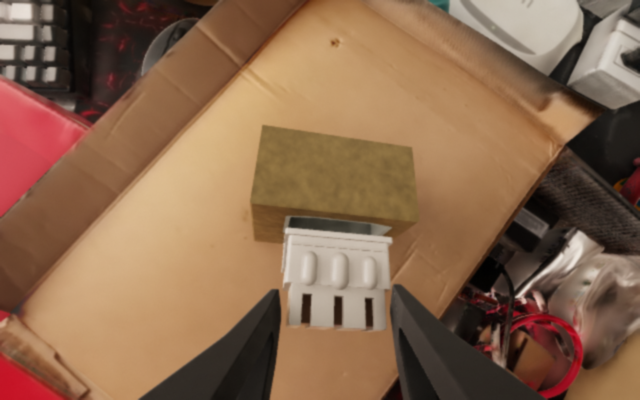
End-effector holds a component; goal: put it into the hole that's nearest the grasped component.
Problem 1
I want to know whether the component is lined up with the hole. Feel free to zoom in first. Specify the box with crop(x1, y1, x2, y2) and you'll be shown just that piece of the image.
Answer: crop(220, 130, 440, 350)
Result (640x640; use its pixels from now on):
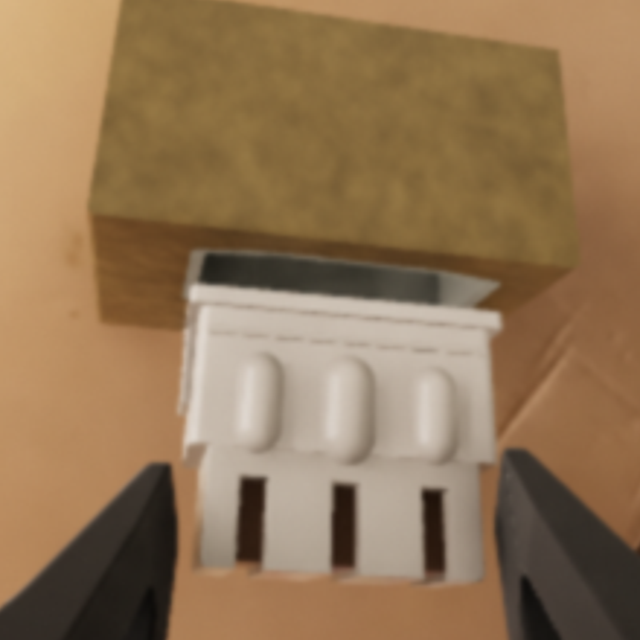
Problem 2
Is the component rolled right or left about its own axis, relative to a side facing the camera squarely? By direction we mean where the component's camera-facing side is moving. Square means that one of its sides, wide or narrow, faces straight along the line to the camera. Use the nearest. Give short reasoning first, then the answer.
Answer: Across its leading end, its midline runs from (187, 308) to (476, 333)
Square to the camera, that would run from (189, 317) to (483, 324)
So it's rolled about 11° right
So: Right
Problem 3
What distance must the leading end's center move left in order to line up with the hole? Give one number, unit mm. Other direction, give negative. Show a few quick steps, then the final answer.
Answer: Leading end at (335, 321), hole at (334, 291)
Gap along the axis ≈ 8.7 mm
Pushed straight in, it lands at (336, 265)
Its miss has a component of 1.8 px right
Scale that way ≈ 6.39 px/mm
Offset = 1.8 / 6.39 = 0.3 mm
So: 0.3
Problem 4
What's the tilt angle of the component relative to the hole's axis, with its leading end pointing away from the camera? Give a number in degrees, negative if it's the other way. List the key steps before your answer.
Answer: If it were straight, the component would be seen about 73° from end-on
It's seen about 71° from end-on
Its back end leans 73 - 71 = 2° toward the camera, so its leading end points away from the camera
So: 2
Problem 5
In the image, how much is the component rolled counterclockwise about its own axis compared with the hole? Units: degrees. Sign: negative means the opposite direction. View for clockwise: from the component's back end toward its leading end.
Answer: 1
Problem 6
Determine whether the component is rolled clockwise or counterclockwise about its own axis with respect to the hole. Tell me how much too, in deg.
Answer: Counterclockwise, 1 deg
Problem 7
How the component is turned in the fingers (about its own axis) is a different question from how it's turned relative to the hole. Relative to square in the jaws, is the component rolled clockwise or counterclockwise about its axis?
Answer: Clockwise
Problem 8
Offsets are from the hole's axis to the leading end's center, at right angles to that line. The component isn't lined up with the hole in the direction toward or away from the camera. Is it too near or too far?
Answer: Too near
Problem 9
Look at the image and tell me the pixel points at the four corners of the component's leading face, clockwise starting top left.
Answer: (191, 282), (502, 311), (453, 353), (184, 330)
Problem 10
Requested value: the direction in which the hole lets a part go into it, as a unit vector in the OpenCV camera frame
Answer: [0.05, -0.91, 0.42]
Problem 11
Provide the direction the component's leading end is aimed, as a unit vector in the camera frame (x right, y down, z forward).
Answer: [0.04, -0.89, 0.45]
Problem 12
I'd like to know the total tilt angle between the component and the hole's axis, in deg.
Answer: 2 deg
